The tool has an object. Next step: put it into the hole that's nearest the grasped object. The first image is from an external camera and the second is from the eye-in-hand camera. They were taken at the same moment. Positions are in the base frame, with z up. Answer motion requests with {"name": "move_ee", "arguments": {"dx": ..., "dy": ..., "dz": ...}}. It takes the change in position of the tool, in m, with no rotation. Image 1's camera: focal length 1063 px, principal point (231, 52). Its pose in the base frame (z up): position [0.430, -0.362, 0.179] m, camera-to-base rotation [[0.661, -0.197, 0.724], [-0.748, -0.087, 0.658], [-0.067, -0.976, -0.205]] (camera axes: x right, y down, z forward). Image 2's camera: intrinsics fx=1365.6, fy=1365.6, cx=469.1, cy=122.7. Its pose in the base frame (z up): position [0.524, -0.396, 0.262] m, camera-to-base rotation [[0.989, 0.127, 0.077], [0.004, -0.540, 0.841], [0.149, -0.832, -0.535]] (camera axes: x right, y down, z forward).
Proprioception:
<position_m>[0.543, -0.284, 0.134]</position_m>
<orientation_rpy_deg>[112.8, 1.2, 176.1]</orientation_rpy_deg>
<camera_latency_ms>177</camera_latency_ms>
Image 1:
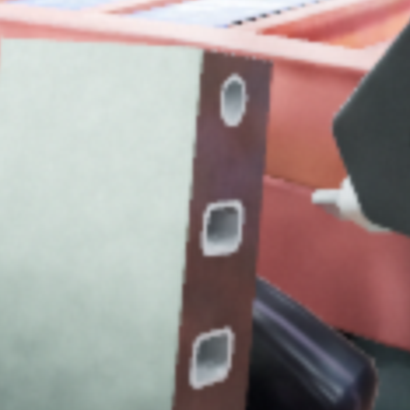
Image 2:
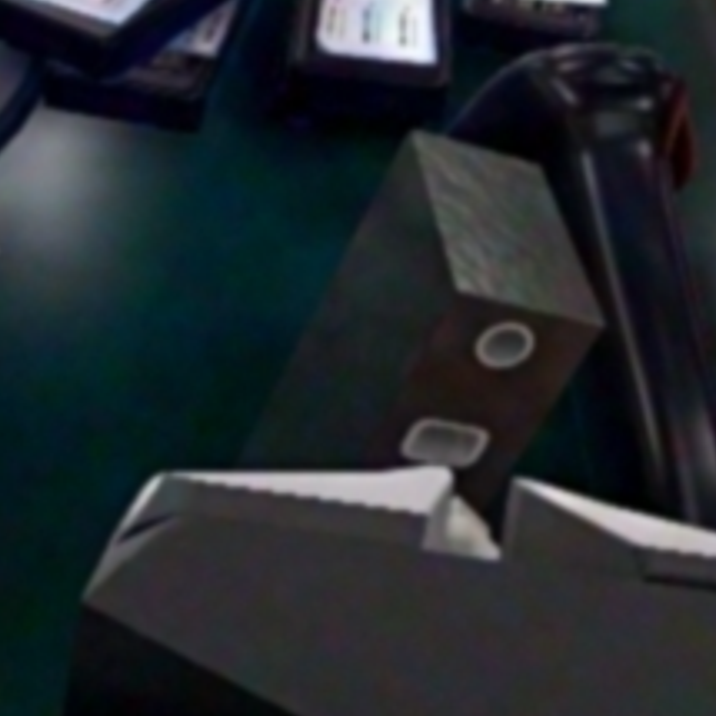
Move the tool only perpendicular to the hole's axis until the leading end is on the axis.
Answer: {"name": "move_ee", "arguments": {"dx": 0.001, "dy": 0.000, "dz": -0.006}}
